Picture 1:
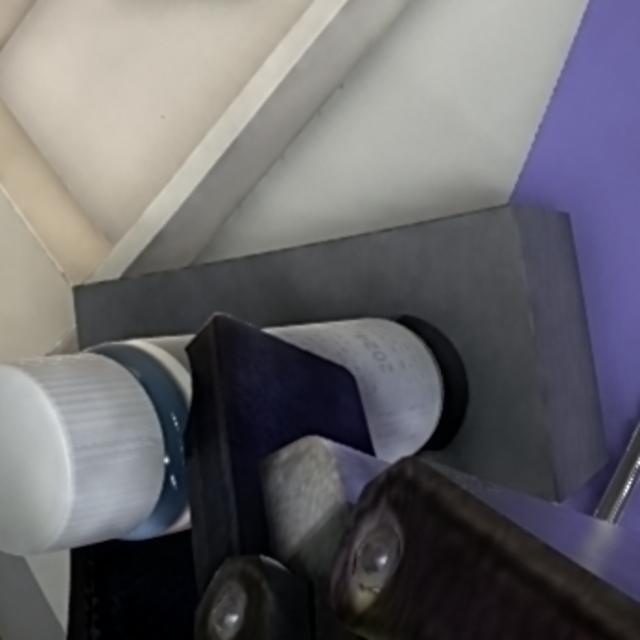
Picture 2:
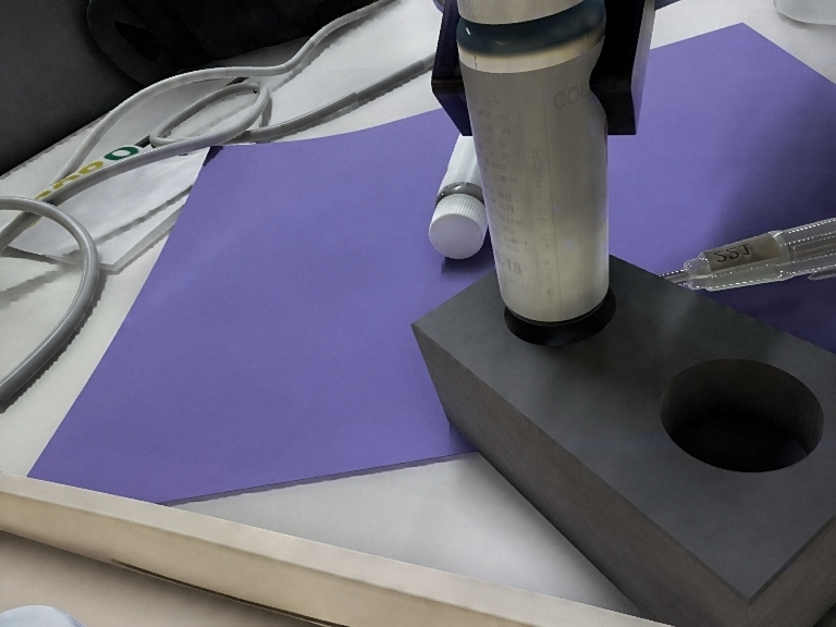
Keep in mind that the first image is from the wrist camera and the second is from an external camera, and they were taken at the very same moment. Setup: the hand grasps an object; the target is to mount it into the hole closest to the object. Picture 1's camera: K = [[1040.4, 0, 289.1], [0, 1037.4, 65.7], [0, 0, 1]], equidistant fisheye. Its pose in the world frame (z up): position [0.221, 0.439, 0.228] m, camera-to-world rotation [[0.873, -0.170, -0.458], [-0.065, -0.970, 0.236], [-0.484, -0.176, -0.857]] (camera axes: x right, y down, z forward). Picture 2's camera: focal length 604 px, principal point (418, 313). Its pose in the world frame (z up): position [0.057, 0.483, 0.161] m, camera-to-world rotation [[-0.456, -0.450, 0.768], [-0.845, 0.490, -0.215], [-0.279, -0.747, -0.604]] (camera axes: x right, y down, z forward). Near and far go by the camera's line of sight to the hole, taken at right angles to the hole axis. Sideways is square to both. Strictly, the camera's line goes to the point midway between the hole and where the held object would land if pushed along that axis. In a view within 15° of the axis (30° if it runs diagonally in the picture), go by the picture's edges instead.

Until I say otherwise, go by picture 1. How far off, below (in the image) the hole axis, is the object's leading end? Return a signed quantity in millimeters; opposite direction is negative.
-1
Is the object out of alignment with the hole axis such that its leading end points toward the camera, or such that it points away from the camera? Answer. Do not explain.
Toward
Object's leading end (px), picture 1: (382, 389)
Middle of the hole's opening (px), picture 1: (395, 390)
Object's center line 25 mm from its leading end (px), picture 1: (294, 409)
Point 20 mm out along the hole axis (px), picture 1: (342, 403)
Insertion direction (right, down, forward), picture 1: [0.48, 0.18, 0.86]
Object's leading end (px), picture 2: (554, 292)
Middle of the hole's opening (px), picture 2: (558, 307)
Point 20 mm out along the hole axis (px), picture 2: (545, 236)
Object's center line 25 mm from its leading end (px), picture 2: (545, 202)
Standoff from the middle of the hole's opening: 5 mm
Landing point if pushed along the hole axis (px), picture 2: (557, 308)
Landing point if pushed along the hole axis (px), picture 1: (394, 386)
